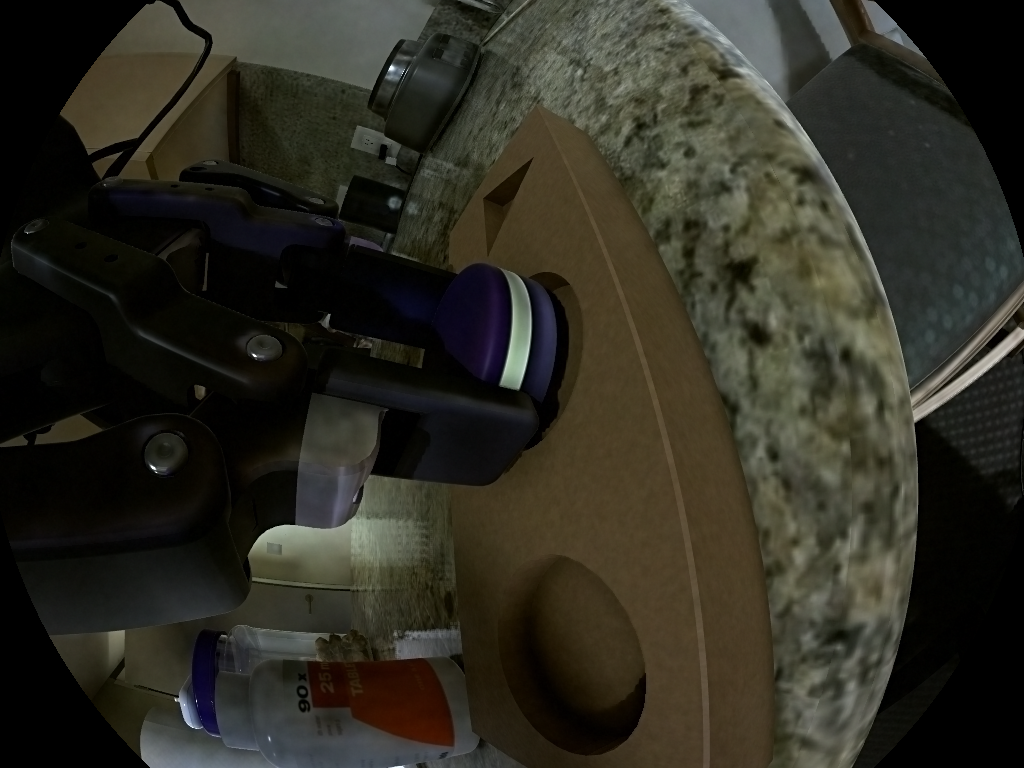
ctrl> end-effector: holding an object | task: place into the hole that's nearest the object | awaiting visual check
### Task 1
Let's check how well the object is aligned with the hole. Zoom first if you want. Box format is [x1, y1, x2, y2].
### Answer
[330, 130, 650, 450]
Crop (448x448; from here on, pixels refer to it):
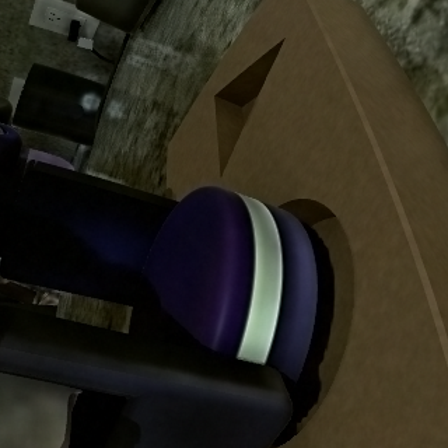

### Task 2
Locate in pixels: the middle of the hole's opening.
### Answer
(266, 321)

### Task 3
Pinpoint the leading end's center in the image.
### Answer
(244, 324)

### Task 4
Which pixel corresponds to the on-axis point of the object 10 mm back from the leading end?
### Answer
(190, 311)

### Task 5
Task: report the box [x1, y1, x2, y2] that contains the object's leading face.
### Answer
[192, 210, 319, 445]

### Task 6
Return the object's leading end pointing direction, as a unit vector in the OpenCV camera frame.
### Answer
[0.85, 0.18, 0.50]

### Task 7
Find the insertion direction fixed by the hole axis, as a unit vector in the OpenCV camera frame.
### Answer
[0.85, 0.18, 0.50]

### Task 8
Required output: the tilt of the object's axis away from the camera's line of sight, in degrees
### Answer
62 degrees

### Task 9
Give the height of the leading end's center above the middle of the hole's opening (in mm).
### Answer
0.6 mm

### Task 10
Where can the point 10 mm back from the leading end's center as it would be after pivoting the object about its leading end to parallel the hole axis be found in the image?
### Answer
(190, 311)

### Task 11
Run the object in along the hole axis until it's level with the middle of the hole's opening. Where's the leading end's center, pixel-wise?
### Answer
(247, 325)

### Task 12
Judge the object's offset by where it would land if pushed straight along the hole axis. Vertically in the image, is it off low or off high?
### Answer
Low

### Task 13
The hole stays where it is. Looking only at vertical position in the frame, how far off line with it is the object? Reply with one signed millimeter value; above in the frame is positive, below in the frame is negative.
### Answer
-1.3 mm

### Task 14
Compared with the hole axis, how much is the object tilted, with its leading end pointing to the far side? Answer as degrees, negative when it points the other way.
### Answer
0

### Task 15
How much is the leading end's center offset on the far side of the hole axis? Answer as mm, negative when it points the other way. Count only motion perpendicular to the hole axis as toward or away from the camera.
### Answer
5.9

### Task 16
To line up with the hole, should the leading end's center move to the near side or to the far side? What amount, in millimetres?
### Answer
Near side, 5.9 mm
